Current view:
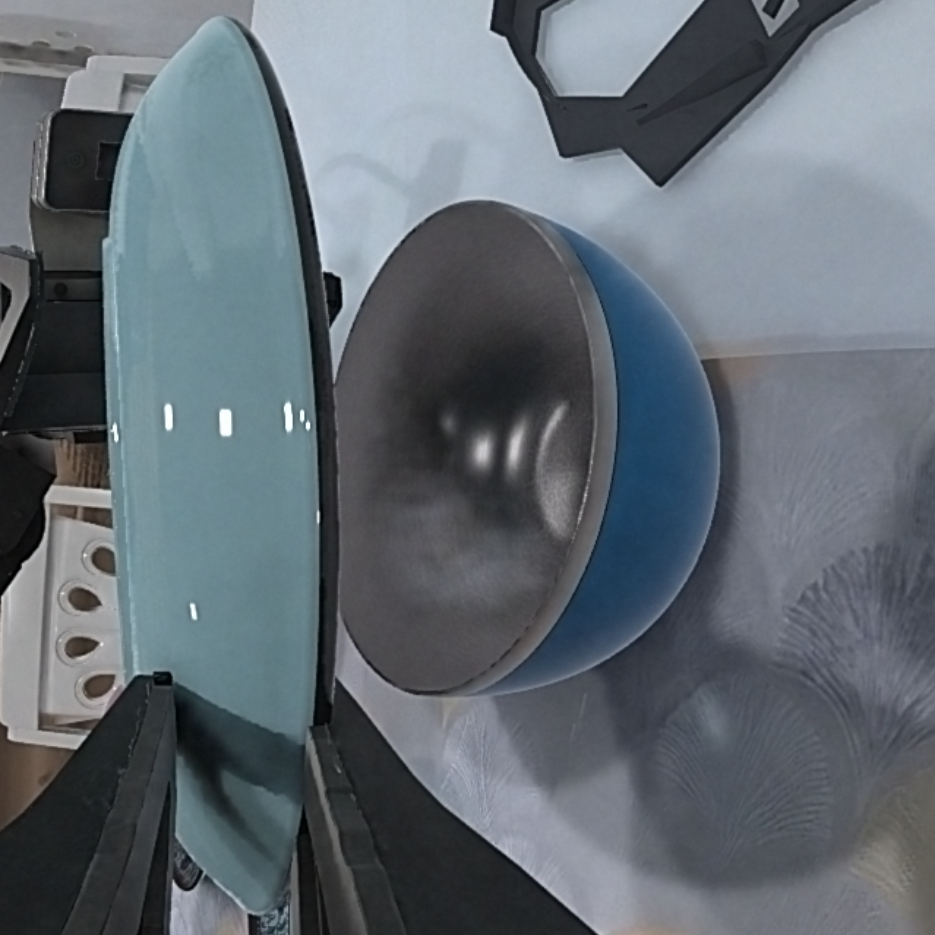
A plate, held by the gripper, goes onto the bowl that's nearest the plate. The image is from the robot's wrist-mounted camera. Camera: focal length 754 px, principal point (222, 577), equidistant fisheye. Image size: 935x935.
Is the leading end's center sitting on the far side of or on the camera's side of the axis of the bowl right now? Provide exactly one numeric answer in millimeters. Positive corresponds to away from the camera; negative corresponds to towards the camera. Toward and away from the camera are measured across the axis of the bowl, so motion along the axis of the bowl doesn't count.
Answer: -5.9

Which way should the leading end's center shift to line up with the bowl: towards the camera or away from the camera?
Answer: Away

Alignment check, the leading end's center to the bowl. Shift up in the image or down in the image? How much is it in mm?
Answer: Up, 11.8 mm

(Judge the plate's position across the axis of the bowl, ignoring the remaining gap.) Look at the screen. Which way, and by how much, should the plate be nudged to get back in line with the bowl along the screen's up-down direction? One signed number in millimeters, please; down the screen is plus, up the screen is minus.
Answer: -11.8 mm

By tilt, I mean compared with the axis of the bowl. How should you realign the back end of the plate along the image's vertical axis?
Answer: Tilt it up

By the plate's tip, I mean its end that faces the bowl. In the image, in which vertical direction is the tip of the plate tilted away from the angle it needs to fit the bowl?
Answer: Up

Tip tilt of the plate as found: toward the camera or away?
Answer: As found, the tip is tilted 6° toward the camera.
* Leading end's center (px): (211, 466)
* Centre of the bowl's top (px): (422, 442)
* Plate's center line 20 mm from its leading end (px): (116, 471)
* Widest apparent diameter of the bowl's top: 501 px
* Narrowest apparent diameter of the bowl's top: 268 px
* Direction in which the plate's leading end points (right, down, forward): [0.99, -0.07, 0.15]
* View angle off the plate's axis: 82°
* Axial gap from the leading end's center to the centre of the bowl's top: 53.3 mm
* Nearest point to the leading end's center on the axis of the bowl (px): (211, 411)
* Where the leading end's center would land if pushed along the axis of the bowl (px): (427, 492)
